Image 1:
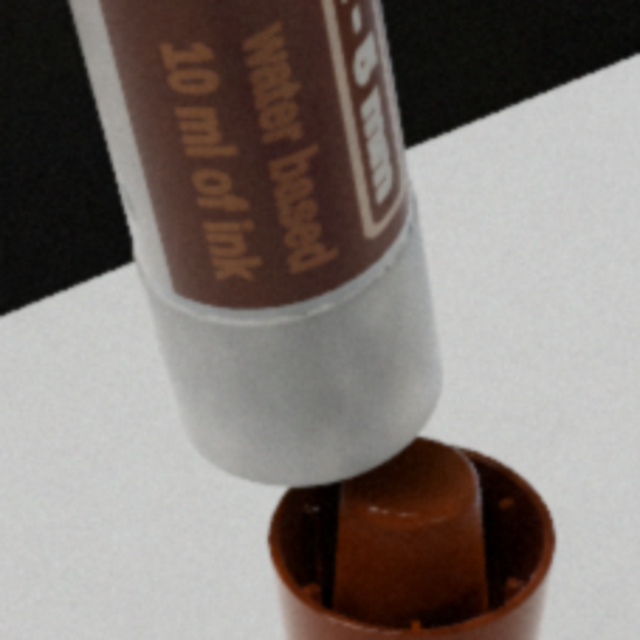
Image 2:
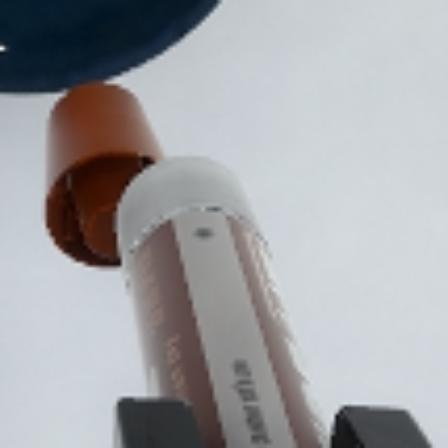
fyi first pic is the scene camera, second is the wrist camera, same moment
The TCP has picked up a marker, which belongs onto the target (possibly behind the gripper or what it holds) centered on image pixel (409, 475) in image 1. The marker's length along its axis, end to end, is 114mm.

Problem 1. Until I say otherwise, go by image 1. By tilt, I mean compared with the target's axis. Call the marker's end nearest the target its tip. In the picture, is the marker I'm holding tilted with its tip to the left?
No

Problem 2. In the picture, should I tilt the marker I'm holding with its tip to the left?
Yes

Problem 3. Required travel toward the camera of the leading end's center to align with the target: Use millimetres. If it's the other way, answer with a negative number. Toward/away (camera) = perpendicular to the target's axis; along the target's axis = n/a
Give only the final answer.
6.2

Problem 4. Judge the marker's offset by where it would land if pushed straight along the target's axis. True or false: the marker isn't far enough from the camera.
False

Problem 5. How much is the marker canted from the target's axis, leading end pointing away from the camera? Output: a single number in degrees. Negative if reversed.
5
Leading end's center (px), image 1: (307, 388)
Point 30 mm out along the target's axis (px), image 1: (407, 112)
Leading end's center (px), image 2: (184, 218)
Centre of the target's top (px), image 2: (118, 234)
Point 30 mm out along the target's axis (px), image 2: (145, 372)
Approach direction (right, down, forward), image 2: [-0.04, -0.59, 0.80]
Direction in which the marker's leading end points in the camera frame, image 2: [0.01, -0.48, 0.88]
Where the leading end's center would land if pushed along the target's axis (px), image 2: (181, 208)
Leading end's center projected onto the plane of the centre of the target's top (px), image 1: (308, 414)

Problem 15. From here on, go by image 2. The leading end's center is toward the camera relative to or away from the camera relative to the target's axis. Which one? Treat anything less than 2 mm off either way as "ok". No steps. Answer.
ok
